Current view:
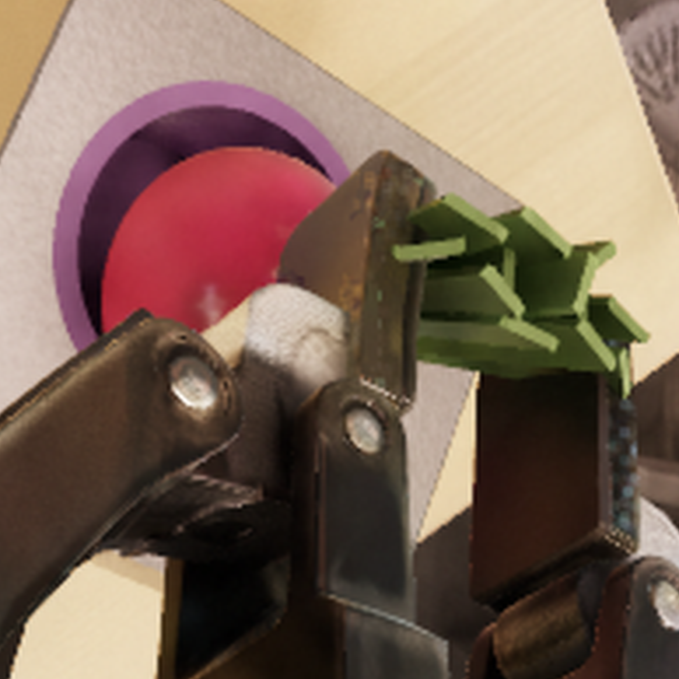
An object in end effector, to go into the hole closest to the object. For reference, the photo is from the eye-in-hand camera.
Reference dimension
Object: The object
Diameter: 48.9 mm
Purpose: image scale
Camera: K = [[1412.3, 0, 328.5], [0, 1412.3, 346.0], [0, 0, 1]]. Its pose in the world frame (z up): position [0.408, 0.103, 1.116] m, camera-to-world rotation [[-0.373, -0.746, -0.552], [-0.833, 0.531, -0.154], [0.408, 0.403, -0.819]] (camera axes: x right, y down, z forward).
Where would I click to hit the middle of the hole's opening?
(225, 263)
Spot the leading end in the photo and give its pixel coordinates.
(248, 305)
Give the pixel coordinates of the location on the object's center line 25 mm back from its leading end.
(330, 299)
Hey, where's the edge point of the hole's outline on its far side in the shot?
(354, 247)
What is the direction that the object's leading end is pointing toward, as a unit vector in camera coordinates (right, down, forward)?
[-0.51, 0.01, 0.86]
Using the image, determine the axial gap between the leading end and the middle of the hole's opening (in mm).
5.3
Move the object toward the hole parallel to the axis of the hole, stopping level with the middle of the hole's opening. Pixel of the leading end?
(231, 307)
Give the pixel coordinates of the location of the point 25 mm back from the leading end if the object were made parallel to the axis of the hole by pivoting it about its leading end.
(336, 296)
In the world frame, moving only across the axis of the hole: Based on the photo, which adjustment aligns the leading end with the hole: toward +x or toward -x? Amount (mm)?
5.8 mm +x
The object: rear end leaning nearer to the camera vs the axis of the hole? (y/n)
yes
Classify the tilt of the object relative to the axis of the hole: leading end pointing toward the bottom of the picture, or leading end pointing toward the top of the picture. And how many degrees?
1° up
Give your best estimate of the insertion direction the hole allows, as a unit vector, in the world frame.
[-0.28, 0.34, -0.90]
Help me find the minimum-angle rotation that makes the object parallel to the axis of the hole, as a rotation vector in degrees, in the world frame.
[2, 0, -1]
